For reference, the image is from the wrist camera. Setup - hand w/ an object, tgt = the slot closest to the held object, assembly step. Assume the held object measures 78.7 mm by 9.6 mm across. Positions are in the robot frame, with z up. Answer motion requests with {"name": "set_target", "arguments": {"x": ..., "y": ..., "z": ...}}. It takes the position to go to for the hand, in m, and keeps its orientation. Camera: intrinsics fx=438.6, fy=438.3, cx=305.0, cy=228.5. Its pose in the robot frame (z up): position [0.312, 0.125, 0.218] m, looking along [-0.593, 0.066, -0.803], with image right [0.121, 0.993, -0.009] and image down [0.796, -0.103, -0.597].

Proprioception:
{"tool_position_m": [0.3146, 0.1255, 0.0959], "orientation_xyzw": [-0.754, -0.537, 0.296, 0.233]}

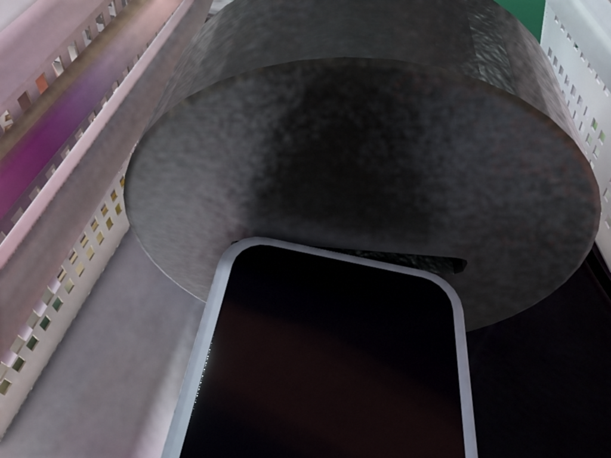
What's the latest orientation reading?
[-0.754, -0.537, 0.296, 0.233]
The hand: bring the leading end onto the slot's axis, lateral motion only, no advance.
{"name": "set_target", "arguments": {"x": 0.3148, "y": 0.1262, "z": 0.0939}}
